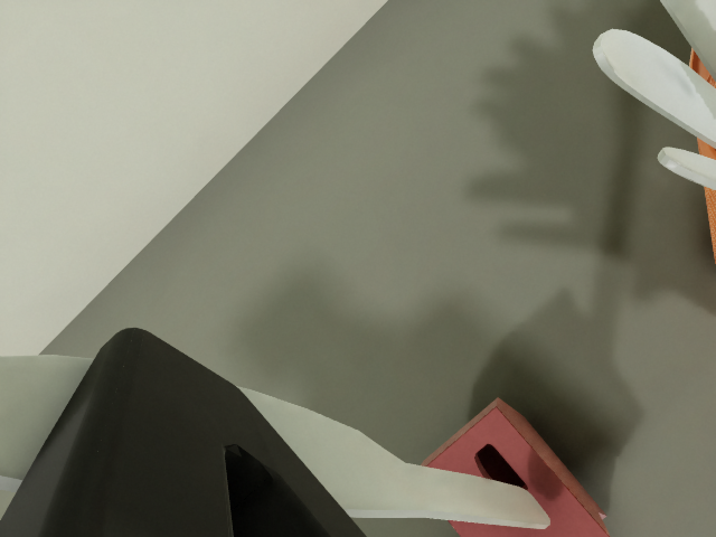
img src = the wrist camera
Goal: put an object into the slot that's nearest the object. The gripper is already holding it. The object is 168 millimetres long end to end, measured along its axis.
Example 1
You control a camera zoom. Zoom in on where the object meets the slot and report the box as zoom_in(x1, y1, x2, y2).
zoom_in(450, 327, 660, 537)
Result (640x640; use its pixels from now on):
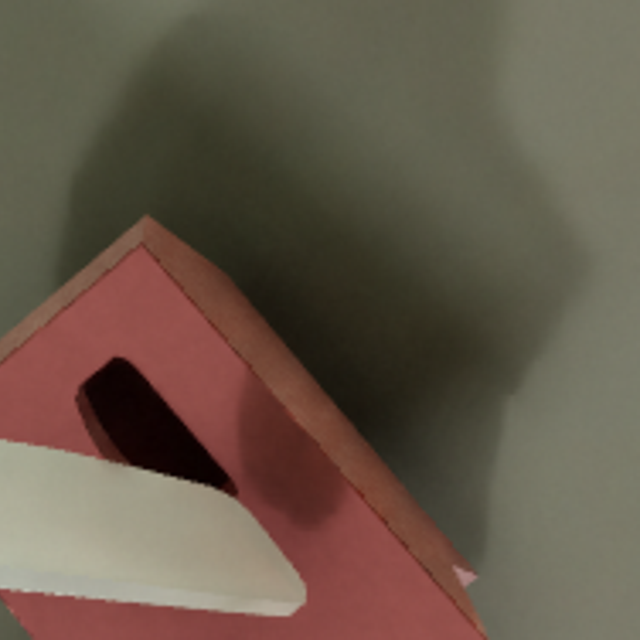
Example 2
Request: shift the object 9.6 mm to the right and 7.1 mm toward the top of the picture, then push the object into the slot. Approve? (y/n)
No. That move goes the wrong way. Tilt the object's rear end 13° to the right and 14° toward the bottom of the picture, pivoting on its leading end. Move the object 9.6 mm to the left and 7.1 mm toward the top of the picture. Then guide it straight in.
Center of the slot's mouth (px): (149, 449)
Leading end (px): (265, 553)
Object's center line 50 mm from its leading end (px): (105, 526)
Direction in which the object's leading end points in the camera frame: [0.43, 0.33, 0.84]
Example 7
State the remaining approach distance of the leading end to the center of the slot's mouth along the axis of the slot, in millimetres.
Can't tell exactly when looking along the axis: probably 0 to 19 mm. A side view would settle it.
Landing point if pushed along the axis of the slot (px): (262, 536)
